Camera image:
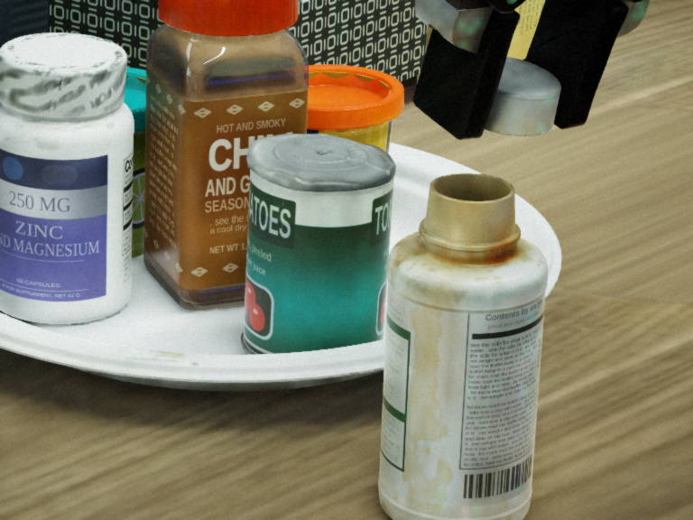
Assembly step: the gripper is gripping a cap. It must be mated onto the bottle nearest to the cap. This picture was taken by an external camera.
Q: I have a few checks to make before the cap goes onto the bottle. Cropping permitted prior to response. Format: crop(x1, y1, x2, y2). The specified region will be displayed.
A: crop(380, 0, 630, 250)
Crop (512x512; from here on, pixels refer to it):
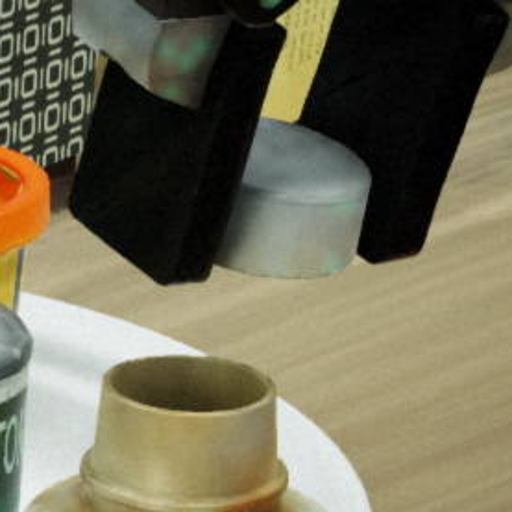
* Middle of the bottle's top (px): (189, 383)
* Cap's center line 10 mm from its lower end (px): (265, 163)
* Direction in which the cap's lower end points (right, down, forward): [-0.20, 0.87, 0.44]
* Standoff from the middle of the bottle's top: 18.1 mm
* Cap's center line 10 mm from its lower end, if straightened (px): (252, 159)
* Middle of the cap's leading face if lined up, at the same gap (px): (198, 248)
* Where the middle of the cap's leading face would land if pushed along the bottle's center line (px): (237, 369)
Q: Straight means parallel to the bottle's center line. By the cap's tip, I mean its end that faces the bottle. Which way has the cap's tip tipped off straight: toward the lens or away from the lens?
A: Away from the lens, by 4°.
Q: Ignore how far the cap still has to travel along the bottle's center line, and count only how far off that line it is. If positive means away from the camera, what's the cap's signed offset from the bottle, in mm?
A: +6.4 mm
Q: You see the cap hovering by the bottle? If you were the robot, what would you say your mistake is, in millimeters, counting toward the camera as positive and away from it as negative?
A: -6.4 mm
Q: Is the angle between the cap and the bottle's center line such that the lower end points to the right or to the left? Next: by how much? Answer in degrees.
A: Left, 10 degrees
